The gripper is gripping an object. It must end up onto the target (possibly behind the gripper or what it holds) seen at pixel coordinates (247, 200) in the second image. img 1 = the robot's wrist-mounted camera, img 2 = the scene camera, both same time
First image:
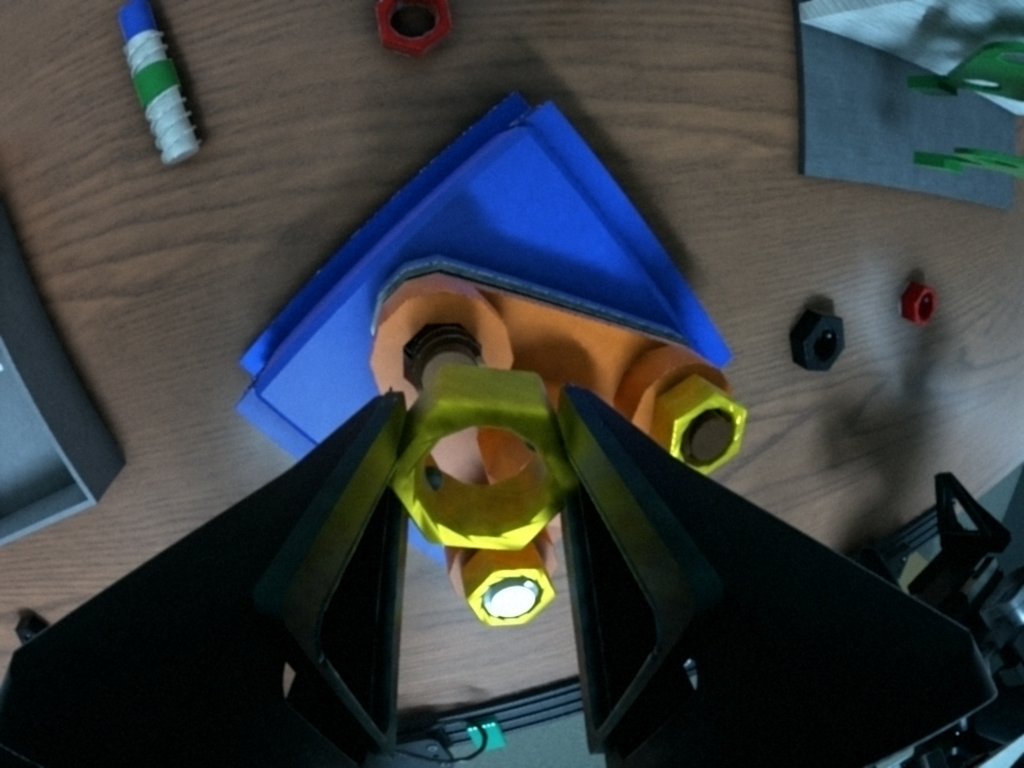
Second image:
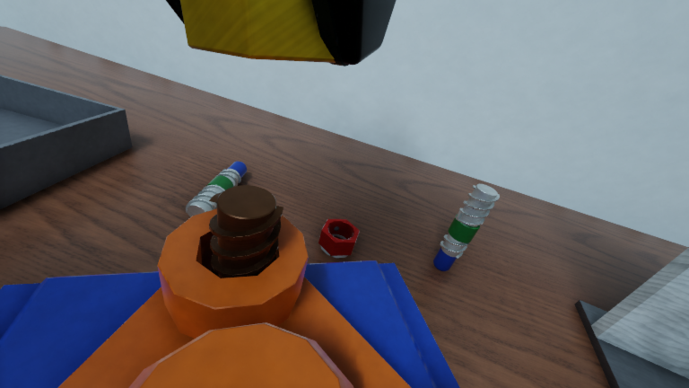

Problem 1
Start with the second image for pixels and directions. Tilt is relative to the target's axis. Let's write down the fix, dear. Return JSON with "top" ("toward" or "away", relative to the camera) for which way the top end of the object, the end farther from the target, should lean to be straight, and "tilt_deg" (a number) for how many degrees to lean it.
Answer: {"top": "toward", "tilt_deg": 5}

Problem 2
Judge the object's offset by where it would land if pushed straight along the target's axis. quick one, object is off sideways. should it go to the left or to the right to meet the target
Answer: to the left

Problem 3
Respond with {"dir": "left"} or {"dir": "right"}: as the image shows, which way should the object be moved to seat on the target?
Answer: {"dir": "left"}

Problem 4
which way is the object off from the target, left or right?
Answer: right

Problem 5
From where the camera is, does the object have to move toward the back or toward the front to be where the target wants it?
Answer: front

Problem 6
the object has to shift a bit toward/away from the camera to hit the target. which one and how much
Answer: toward, 2 mm

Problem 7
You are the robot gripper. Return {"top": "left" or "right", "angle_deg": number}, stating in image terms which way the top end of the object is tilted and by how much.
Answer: {"top": "left", "angle_deg": 8}
